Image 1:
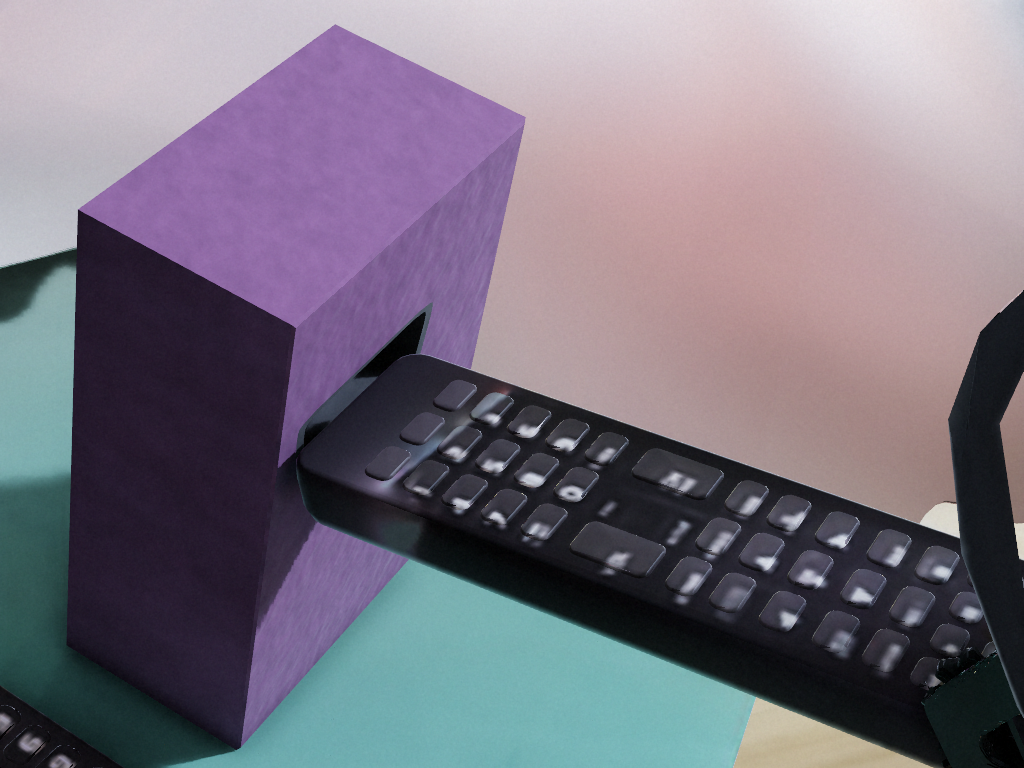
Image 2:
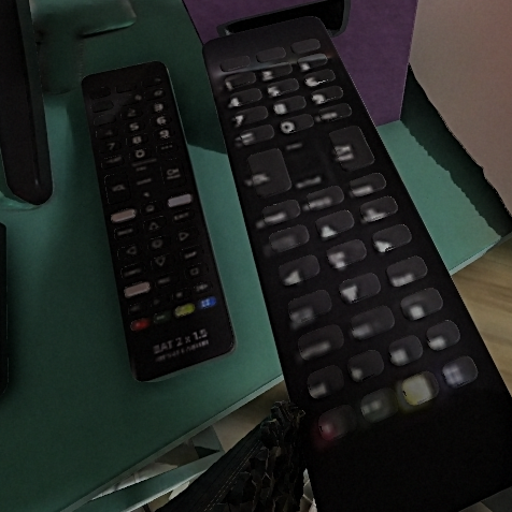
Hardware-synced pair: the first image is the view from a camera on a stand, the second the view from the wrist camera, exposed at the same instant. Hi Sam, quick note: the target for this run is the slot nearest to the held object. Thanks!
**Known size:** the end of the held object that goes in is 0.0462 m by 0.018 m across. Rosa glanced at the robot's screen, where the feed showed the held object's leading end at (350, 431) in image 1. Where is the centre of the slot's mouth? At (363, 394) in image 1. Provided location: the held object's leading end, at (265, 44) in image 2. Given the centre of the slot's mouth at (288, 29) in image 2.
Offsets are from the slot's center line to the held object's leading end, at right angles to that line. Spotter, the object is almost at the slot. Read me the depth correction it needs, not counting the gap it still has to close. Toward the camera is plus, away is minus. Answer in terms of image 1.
-7 mm
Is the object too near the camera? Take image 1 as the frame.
Yes
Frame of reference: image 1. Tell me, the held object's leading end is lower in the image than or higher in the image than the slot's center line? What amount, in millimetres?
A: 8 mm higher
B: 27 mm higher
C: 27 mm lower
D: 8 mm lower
D
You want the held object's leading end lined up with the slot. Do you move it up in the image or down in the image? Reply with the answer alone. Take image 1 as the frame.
up
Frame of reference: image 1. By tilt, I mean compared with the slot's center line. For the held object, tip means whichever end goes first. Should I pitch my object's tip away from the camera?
No.
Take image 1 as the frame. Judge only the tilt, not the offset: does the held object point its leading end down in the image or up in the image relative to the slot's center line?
down
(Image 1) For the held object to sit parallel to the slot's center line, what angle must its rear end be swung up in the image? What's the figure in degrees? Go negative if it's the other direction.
-8
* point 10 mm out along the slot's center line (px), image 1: (402, 415)
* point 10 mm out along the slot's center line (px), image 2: (296, 48)
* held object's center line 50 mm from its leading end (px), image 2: (298, 131)
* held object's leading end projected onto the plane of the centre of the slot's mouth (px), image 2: (262, 36)
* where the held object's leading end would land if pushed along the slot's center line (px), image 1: (335, 423)
